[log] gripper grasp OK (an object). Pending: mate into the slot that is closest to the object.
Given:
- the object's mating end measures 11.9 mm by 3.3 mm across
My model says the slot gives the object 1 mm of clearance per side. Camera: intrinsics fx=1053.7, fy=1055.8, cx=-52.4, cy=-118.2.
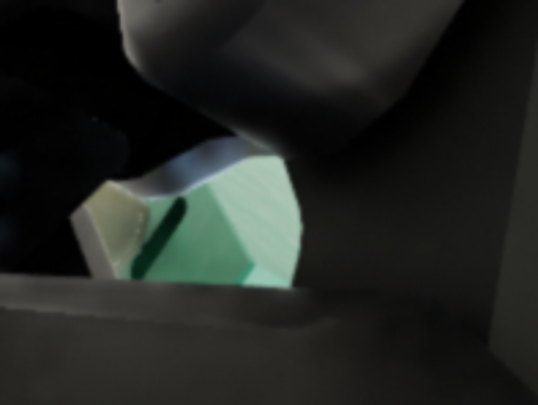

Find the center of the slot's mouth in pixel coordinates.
(158, 240)
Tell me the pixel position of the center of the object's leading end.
(139, 245)
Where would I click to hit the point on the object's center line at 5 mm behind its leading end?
(110, 229)
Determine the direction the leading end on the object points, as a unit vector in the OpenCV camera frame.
[0.83, 0.52, 0.20]
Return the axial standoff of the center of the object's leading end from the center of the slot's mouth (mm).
1.3 mm
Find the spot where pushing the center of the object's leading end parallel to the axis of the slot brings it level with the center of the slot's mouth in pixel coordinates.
(147, 250)
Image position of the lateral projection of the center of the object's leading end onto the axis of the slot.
(150, 235)
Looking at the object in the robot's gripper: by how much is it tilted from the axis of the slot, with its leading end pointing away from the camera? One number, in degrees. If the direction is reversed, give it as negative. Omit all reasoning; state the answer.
+7
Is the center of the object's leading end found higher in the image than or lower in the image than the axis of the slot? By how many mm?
lower, 2.0 mm
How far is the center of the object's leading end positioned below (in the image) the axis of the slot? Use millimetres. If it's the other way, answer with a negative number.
+2.0
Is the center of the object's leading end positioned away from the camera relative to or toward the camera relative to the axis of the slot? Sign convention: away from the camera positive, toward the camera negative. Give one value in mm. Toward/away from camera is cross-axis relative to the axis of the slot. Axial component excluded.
+1.9
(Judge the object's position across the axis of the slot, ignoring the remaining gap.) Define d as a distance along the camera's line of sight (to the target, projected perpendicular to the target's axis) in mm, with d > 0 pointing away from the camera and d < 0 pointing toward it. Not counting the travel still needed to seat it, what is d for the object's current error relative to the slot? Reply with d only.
1.9
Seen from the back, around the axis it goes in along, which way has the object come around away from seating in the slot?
Counterclockwise
